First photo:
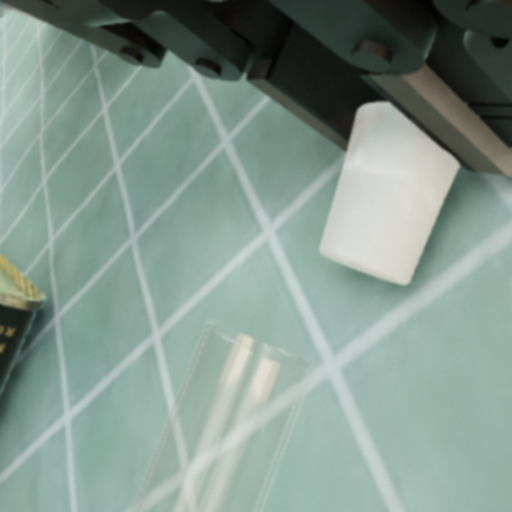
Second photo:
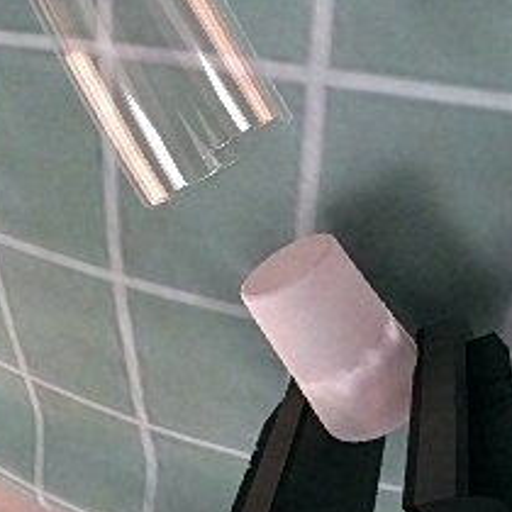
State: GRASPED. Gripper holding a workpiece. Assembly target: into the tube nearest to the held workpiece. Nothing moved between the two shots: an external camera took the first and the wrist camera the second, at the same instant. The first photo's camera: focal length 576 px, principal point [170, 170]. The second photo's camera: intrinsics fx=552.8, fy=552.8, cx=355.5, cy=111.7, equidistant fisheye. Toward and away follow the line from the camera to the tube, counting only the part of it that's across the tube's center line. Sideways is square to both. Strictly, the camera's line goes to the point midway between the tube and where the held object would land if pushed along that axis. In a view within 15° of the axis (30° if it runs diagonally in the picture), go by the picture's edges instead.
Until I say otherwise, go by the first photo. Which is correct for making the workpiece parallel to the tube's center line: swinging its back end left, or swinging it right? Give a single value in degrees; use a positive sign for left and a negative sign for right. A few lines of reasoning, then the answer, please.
Leading end at [361, 269]
20 mm back along its center line: [398, 164]
If it were straight, that would be at [400, 165]
The difference has a component of 2.2 px left
At about 5.92 px/mm, that's 2.2 / 5.92 = 0.4 mm
Its back end leans asin(0.4 / 20) = 1° that way, so its leading end points right
Answer: -1
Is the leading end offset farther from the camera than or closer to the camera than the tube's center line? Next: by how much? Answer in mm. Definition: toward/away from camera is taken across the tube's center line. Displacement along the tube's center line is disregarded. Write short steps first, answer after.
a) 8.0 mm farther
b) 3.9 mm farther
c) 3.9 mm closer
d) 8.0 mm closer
The first photo: leading end at [361, 269], tube at [259, 344]
The second photo: leading end at [285, 263], tube at [218, 161]
Let g be the gap along the axis, d the offset away from the first photo's camera, and s the offset to the right in the first photo
s ≈ 11.4 mm
In the first photo it looks 19.0 mm out along the axis: 0.99 g + 0.11 d - 0.01 s = 19.0
In the second photo it looks 0.1 mm across the axis (right is positive): 0.95 d - 0.32 s = 0.1
Solving: g = 18.9 mm, d = 3.9 mm
Answer: b
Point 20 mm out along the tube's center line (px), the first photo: [301, 236]
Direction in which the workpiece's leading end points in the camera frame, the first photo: [-0.37, 0.92, -0.10]
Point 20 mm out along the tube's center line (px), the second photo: [307, 298]
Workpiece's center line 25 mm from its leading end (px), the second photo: [370, 384]
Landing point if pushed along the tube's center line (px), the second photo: [214, 152]
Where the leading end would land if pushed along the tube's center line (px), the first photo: [323, 370]
